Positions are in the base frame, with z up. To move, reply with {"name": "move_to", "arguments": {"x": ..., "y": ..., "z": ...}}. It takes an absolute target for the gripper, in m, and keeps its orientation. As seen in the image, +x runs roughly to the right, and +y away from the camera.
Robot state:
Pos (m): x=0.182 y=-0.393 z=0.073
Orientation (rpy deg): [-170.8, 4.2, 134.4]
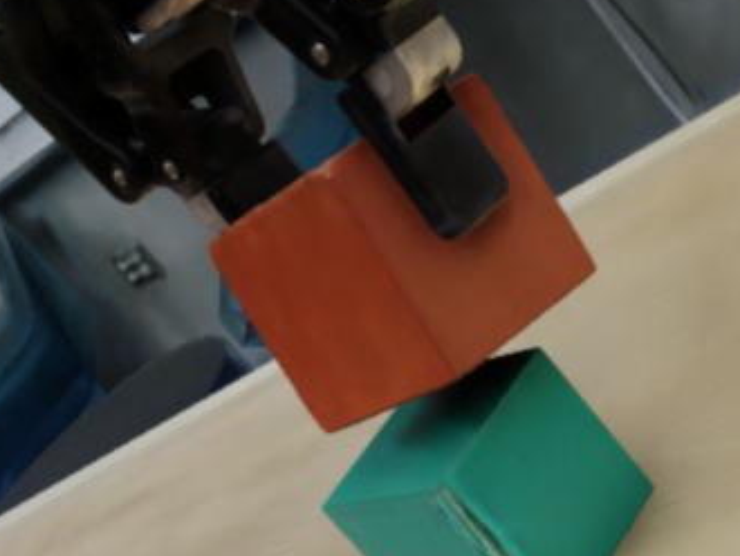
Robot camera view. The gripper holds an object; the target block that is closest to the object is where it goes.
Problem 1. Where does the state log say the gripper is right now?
x=0.182 y=-0.393 z=0.073
